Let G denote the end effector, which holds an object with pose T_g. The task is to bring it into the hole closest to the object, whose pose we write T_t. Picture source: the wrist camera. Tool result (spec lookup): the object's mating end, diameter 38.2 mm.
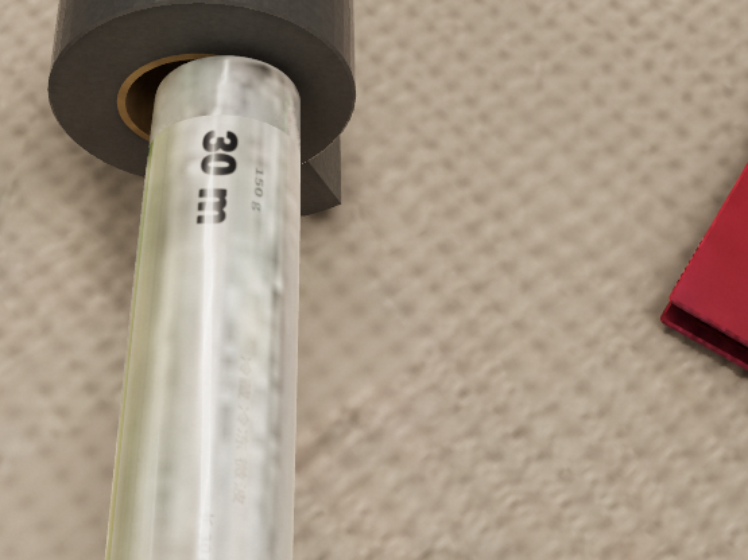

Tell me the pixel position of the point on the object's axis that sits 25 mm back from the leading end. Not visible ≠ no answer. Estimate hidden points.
(222,182)

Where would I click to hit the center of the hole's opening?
(199,106)

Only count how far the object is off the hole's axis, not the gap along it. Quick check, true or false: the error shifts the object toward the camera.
True

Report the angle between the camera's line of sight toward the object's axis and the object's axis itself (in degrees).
54

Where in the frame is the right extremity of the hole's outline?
(273,108)

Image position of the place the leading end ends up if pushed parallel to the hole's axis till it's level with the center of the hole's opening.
(227,93)

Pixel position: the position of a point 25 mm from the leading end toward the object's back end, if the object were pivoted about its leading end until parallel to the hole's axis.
(223,182)

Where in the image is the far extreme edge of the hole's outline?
(198,148)

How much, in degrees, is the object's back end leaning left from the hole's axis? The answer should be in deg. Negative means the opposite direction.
1

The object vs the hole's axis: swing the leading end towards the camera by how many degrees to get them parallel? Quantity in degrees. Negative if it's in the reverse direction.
0
